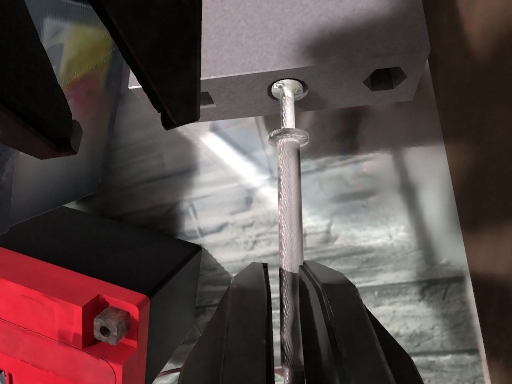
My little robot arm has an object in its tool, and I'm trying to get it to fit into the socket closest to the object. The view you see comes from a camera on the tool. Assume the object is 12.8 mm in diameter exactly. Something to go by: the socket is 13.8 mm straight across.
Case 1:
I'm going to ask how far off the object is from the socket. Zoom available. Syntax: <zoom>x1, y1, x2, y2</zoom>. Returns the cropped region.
<zoom>220, 20, 450, 250</zoom>
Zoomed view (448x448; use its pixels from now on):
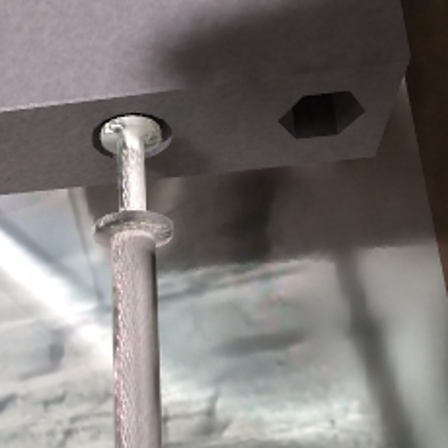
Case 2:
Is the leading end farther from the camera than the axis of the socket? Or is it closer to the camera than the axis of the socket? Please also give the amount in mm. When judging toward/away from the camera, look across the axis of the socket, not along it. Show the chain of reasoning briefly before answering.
Leading end at (130, 132), socket at (131, 137)
Gap along the axis ≈ 1.1 mm
Pushed straight in, it lands at (130, 126)
Its miss has a component of 11.4 px closer to the camera
Scale that way ≈ 3.45 px/mm
Offset = 11.4 / 3.45 = 3.3 mm
Answer: 3.3 mm closer
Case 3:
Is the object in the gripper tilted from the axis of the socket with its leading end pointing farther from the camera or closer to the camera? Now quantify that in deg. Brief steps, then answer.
Leading end at (130, 132)
30 mm back along its center line: (134, 302)
If it were straight, that would be at (135, 298)
The difference has a component of 4.4 px farther from the camera
At about 2.36 px/mm, that's 4.4 / 2.36 = 1.9 mm
Its rear end leans asin(1.9 / 30) = 4° that way, so its leading end points closer to the camera
Answer: 4 degrees closer
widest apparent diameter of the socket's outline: 81 px
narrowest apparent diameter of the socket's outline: 47 px
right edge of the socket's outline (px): (173, 135)
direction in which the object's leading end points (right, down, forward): [0.00, -0.96, 0.26]
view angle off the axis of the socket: 56 degrees
